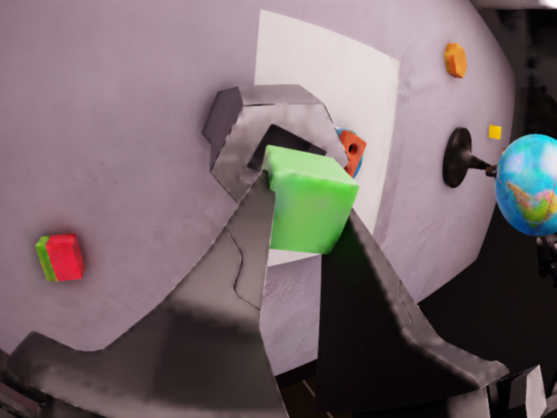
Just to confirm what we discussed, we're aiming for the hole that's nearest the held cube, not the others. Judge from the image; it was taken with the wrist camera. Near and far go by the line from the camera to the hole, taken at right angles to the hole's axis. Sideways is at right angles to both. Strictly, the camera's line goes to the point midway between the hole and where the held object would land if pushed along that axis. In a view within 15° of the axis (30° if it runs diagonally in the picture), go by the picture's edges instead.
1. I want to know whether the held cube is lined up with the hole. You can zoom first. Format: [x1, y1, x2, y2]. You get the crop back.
[190, 110, 360, 280]
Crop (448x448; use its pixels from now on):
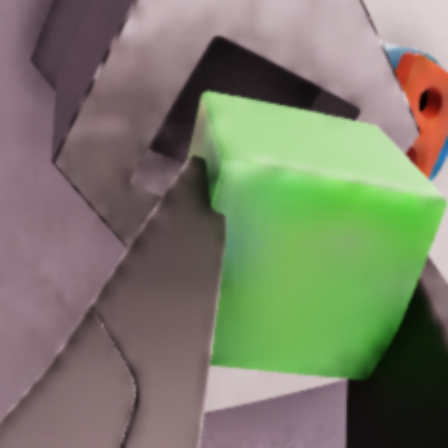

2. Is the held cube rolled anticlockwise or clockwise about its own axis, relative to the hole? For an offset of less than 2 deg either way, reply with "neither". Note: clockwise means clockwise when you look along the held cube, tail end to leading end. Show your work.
Across its leading end, its midline runs from (182, 176) to (353, 205)
Matched to the hole, that would run from (191, 152) to (343, 226)
So it's rolled about 17° anticlockwise
=> anticlockwise

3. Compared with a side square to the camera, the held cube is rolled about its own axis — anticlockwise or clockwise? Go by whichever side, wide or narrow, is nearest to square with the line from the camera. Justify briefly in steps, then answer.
Across its leading end, its midline runs from (182, 176) to (353, 205)
Square to the camera, that would run from (188, 226) to (353, 156)
So it's rolled about 36° clockwise
=> clockwise

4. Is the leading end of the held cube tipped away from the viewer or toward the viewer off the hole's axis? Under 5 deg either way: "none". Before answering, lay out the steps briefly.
If it were straight, the held cube would be seen about 36° from end-on
It's seen about 26° from end-on
Its tail end leans 36 - 26 = 10° toward the viewer, so its leading end points away from the viewer
=> away

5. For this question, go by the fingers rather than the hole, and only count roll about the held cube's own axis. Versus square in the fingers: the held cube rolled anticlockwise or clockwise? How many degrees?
13 deg anticlockwise

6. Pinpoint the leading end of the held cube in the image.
(270, 190)

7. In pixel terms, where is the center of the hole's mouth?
(246, 145)

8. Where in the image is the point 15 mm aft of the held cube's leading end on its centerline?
(290, 237)

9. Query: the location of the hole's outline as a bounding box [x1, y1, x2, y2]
[127, 33, 363, 238]

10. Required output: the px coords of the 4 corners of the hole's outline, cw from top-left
(214, 33), (363, 110), (272, 238), (127, 183)

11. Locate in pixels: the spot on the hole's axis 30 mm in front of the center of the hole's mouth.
(293, 253)

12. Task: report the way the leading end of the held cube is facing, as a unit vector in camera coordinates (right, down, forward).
[-0.12, -0.49, 0.86]

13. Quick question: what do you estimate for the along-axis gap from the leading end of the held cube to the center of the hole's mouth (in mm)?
14.9

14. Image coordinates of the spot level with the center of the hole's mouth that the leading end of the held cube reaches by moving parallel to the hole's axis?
(249, 143)
